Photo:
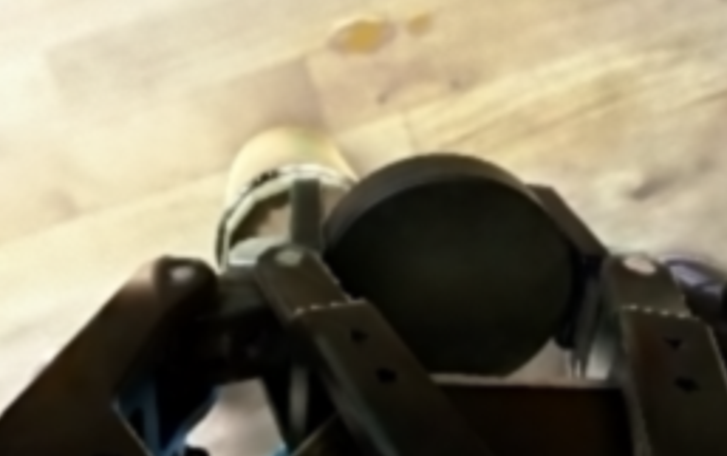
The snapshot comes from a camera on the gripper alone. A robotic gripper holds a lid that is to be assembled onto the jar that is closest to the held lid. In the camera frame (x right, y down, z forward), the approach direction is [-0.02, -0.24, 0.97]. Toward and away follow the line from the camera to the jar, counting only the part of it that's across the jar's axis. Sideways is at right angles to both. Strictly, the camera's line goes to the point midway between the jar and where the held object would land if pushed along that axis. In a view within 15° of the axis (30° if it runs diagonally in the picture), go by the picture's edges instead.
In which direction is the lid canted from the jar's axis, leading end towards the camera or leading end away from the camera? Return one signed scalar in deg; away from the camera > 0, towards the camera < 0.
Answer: -7
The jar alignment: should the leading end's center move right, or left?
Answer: Left
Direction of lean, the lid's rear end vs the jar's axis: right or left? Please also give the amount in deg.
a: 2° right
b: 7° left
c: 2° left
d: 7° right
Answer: b
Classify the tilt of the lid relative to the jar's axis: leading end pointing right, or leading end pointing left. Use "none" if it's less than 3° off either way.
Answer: Right
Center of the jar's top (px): (305, 263)
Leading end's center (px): (432, 263)
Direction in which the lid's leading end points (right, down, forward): [0.04, -0.38, 0.92]
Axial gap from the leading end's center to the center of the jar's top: 29.2 mm
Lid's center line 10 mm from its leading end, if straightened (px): (444, 279)
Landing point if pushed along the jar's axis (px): (405, 225)
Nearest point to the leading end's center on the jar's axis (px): (312, 308)
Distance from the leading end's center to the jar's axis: 27.4 mm
